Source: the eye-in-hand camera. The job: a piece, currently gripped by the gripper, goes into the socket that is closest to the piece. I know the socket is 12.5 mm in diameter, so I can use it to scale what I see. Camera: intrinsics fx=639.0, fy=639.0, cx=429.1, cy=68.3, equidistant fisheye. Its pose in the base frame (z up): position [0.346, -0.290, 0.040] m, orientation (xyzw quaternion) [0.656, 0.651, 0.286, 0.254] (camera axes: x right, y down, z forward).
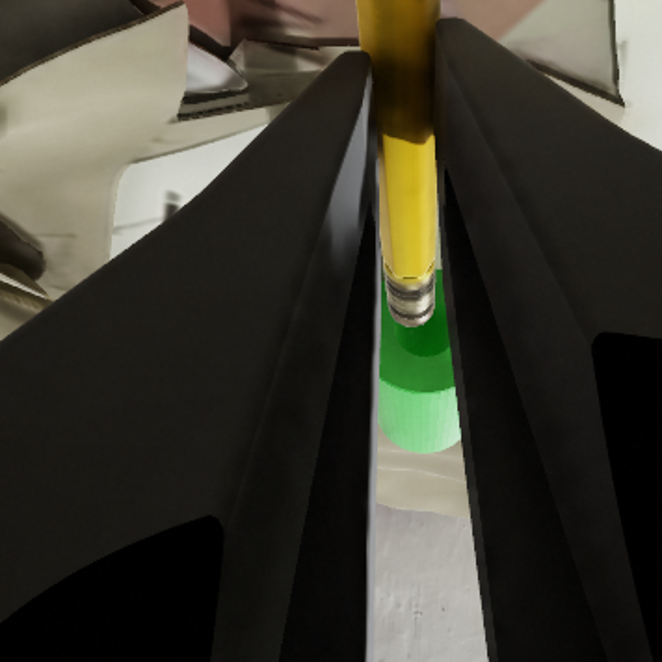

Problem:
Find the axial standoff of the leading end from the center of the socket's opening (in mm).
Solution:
17.2 mm
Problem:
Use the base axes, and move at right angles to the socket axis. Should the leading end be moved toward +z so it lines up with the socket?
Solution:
No
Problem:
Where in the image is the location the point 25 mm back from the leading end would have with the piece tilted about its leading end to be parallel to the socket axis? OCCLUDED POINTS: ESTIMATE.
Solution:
(409, 237)
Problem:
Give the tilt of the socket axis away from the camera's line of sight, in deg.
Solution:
22 deg
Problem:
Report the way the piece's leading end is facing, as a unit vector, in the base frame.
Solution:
[1.00, 0.01, 0.01]
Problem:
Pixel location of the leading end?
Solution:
(411, 308)
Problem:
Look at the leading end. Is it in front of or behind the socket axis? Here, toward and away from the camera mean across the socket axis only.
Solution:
In front
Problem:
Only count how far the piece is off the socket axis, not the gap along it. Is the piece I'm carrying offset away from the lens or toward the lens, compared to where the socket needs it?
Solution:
It's offset toward the lens.
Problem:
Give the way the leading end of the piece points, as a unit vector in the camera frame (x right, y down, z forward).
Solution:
[0.00, 0.71, 0.70]
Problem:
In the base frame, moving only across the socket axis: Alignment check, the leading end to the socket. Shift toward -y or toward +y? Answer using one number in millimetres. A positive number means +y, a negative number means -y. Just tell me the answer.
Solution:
2.7
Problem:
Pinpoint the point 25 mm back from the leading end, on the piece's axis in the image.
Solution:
(408, 236)
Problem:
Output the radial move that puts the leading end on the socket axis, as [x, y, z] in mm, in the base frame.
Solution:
[0.0, 2.7, -3.1]
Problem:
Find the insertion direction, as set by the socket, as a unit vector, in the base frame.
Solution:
[1.00, 0.00, 0.00]
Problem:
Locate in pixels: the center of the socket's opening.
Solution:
(425, 327)
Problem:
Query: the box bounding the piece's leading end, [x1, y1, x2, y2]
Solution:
[388, 288, 434, 328]
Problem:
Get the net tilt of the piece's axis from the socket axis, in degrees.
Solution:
1 deg
